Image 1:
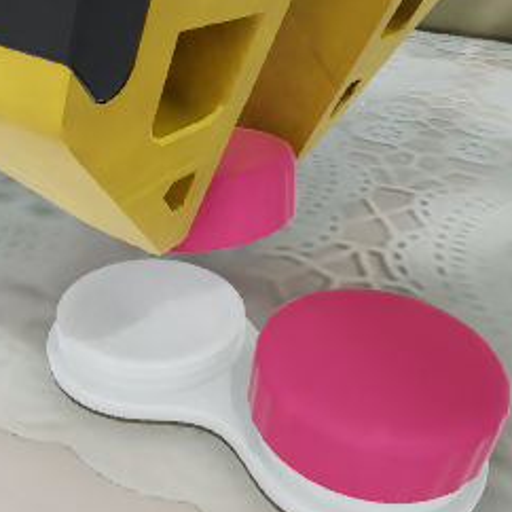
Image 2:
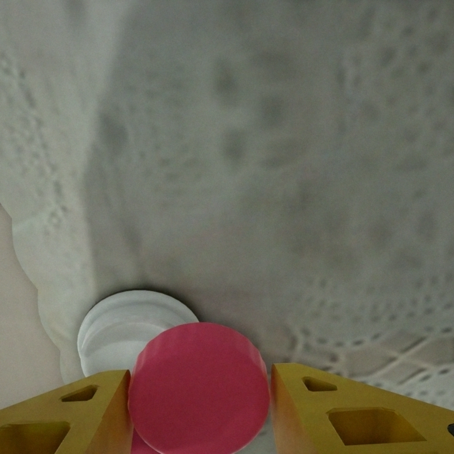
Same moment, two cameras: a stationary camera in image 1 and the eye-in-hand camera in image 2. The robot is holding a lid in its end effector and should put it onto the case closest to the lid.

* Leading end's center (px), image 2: [199, 381]
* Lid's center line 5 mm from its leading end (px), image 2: [199, 396]

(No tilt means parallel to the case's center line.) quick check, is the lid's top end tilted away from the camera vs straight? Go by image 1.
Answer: yes

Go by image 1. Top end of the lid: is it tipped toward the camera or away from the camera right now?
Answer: away

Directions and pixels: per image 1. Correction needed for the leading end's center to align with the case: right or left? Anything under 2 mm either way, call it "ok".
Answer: Left

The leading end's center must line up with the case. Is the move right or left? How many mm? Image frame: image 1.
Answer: 6.8 mm left
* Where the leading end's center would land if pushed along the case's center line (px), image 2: [199, 353]
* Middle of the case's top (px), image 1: [151, 305]
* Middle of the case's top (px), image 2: [138, 363]

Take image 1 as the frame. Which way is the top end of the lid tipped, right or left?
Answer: It's tipped left.

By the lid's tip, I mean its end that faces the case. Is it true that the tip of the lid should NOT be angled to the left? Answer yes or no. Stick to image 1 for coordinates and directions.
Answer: no

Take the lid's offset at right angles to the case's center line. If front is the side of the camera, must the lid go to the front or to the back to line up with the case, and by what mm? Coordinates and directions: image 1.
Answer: To the front, 12.4 mm.
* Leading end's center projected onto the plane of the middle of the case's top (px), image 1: [197, 260]
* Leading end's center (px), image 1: [199, 209]
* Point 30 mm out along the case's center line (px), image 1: [145, 76]

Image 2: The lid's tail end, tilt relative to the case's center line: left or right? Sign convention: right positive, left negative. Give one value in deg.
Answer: -1

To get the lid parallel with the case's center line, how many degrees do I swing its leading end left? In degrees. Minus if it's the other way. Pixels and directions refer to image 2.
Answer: +1

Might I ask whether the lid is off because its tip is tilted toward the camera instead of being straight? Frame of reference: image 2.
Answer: No

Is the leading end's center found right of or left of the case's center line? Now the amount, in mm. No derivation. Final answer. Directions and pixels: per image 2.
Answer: 13.6 mm right

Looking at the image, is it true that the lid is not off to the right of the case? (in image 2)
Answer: No
